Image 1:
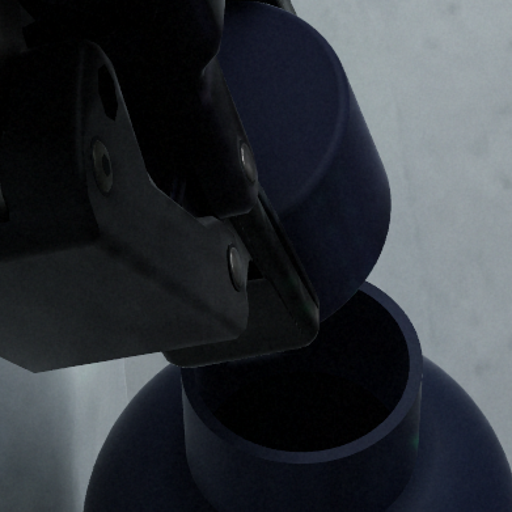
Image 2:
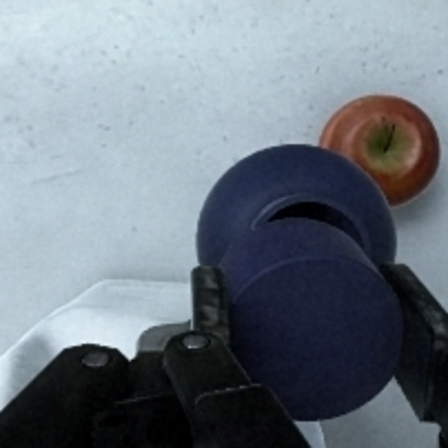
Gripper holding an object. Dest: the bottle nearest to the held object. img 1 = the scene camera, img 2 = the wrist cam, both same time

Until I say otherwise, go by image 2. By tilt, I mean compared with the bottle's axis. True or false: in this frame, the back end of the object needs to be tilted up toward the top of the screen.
True
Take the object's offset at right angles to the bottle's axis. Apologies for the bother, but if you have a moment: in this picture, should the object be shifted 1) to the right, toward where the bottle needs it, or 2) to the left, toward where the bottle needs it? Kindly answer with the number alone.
1
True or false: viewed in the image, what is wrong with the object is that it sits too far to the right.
False
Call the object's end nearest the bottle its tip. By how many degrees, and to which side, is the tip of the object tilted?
5° to the left
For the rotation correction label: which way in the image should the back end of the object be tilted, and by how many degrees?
Left, 5°
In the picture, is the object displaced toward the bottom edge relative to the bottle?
Yes
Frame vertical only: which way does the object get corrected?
Toward the top
